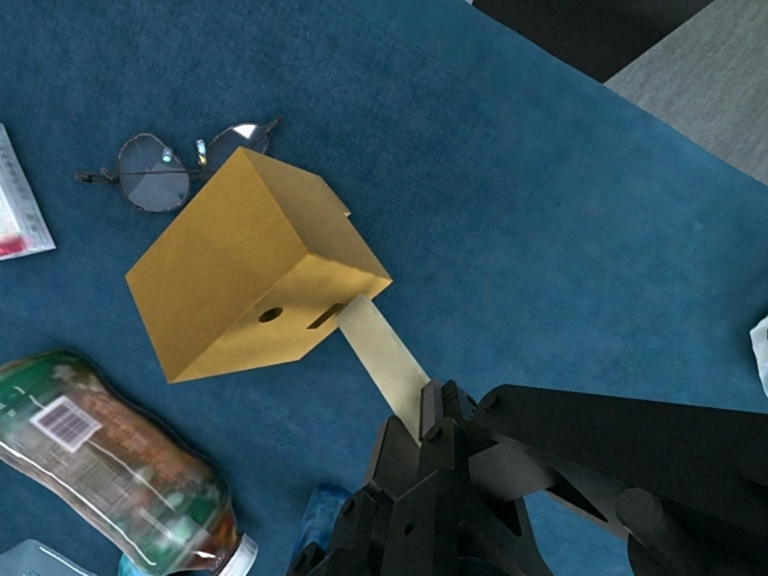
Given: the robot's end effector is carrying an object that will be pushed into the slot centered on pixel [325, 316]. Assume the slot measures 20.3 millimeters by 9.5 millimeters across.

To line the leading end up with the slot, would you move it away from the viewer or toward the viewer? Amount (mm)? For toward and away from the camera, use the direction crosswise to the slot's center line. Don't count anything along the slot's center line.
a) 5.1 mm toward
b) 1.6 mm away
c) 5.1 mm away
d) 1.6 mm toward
a
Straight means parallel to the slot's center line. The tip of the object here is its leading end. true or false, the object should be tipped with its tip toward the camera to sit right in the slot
true
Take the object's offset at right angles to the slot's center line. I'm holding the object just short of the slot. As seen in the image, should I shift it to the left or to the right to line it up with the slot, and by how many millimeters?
To the left, 12.5 mm
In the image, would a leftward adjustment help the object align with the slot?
Yes
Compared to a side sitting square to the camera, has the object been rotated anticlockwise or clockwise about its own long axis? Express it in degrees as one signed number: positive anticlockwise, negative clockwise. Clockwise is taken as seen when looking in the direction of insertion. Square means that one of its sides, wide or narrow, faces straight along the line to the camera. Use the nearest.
21
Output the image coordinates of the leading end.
(351, 307)
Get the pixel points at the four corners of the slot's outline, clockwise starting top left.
(305, 329), (335, 302), (345, 303), (316, 328)
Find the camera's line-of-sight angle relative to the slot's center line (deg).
71 degrees
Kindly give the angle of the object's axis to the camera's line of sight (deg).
62 degrees
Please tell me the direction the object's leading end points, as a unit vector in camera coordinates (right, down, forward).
[-0.55, -0.70, 0.45]
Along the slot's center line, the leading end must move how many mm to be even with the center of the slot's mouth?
1.5 mm
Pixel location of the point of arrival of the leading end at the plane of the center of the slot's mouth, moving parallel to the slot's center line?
(349, 305)
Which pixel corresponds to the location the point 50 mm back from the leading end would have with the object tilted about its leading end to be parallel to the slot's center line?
(409, 395)
